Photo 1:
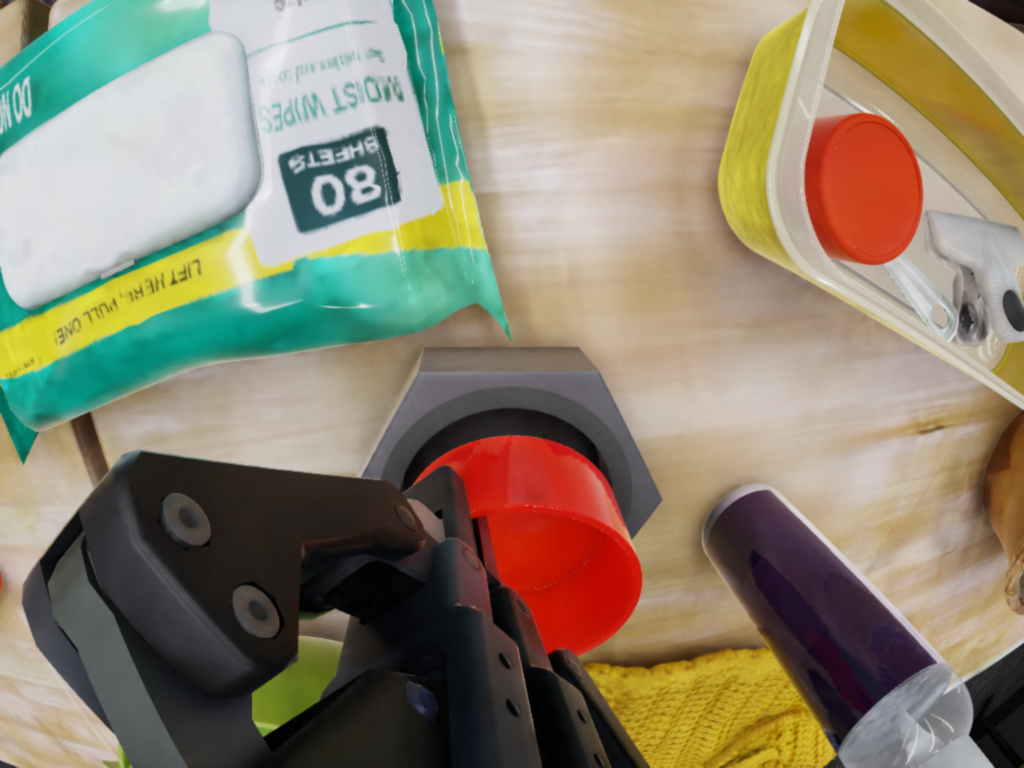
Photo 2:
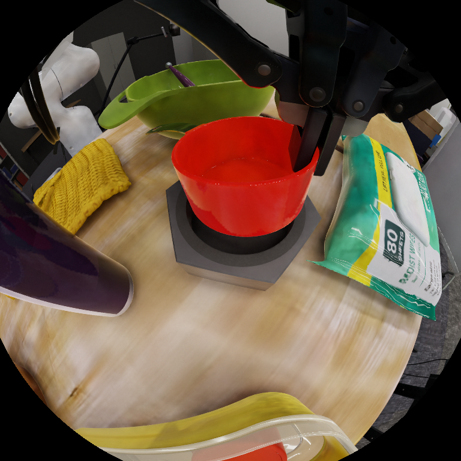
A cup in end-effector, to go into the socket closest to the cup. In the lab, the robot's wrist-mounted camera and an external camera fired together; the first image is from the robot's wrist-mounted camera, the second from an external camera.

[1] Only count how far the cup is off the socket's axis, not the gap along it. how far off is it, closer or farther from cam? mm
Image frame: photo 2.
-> closer, 1.6 mm
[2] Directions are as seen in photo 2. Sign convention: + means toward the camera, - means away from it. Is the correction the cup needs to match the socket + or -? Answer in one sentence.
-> The correction is -.
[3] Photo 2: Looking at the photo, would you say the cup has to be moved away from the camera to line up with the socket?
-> Yes
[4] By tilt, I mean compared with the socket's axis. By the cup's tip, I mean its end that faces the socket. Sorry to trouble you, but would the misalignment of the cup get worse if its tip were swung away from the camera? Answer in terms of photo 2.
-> No
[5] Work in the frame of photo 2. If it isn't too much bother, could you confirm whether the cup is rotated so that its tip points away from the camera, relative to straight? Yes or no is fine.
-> No
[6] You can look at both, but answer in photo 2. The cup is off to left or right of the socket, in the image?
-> Right
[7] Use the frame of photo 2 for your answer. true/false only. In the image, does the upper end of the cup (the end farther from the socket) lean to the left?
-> true
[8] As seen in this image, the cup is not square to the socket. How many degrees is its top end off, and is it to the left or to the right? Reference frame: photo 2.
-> 6 degrees, to the left
